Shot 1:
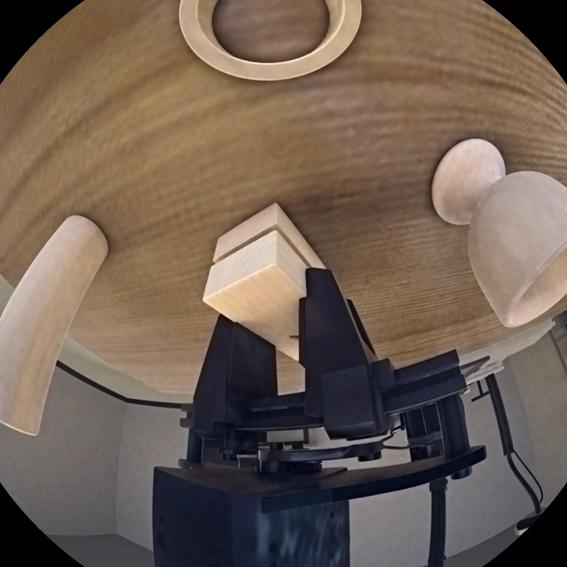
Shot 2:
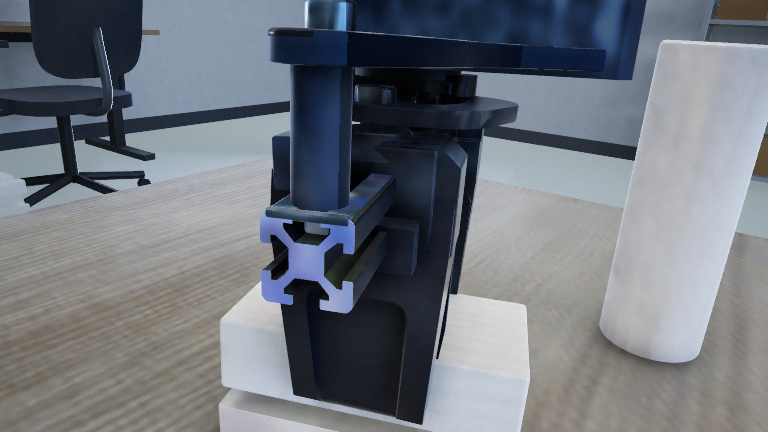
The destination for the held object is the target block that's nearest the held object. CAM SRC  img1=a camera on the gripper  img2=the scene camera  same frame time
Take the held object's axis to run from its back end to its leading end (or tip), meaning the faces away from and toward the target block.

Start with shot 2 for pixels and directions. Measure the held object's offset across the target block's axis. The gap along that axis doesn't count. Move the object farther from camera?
Yes
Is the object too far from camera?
No
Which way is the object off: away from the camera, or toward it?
toward
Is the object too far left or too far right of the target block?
right
